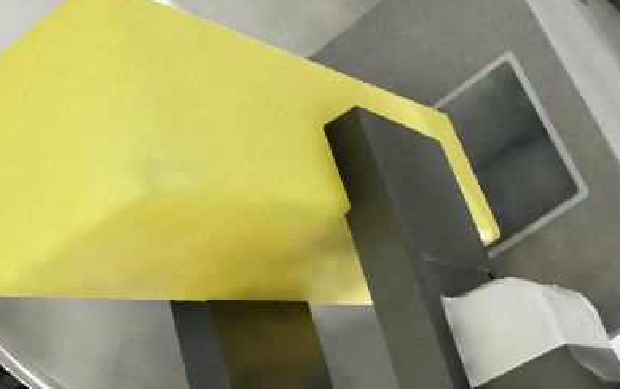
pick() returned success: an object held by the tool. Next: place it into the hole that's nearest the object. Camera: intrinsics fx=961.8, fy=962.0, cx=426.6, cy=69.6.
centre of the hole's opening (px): [474, 169]
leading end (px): [414, 209]
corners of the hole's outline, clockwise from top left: [382, 149], [507, 58], [580, 192], [440, 283]
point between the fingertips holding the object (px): [303, 190]
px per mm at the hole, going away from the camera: 4.8
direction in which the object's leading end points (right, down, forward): [0.48, 0.22, 0.85]
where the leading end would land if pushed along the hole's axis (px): [437, 215]
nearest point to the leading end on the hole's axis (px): [453, 161]
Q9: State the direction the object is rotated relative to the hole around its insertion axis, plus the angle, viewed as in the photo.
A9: clockwise, 3°
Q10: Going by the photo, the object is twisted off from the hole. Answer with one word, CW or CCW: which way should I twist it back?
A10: CCW
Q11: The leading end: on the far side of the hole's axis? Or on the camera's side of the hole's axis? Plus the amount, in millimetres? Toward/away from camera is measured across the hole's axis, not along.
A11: 5 mm to the far side
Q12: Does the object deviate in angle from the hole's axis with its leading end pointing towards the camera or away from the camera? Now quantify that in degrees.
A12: 4 deg away
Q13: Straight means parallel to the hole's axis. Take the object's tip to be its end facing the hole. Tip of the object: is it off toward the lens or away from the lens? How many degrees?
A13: Away from the lens, 4°
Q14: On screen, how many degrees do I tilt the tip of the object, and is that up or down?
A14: 2°, down
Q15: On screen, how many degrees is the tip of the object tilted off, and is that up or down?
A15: 2°, up
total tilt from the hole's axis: 4 deg
